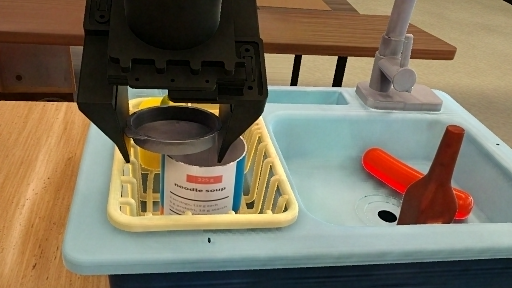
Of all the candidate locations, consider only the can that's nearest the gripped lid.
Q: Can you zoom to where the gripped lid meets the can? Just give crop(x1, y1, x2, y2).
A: crop(20, 10, 290, 280)
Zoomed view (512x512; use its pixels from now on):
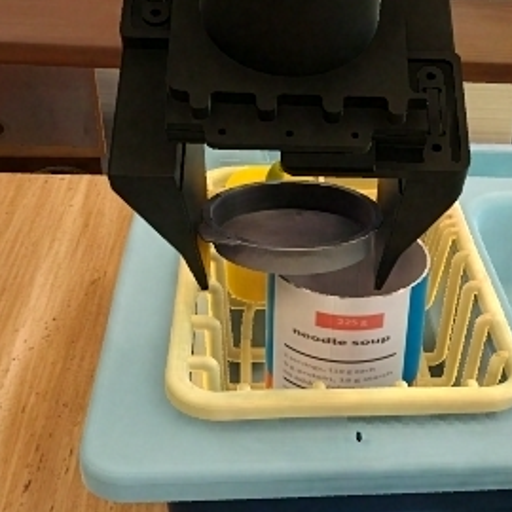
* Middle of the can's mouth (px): (349, 255)
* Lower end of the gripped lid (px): (293, 240)
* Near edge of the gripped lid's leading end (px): (289, 274)
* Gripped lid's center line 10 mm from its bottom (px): (293, 215)
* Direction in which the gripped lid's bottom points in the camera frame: [-0.08, 0.91, 0.41]
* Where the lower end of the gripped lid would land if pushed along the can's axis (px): (292, 254)
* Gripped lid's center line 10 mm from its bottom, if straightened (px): (294, 216)

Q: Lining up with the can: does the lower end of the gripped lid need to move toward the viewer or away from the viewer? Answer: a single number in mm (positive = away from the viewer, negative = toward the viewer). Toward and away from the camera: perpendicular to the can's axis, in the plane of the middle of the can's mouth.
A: 2

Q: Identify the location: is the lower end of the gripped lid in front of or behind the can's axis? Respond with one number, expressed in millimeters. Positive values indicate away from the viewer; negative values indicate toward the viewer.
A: -2

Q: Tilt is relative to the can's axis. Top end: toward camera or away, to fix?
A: toward

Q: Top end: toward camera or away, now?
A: away
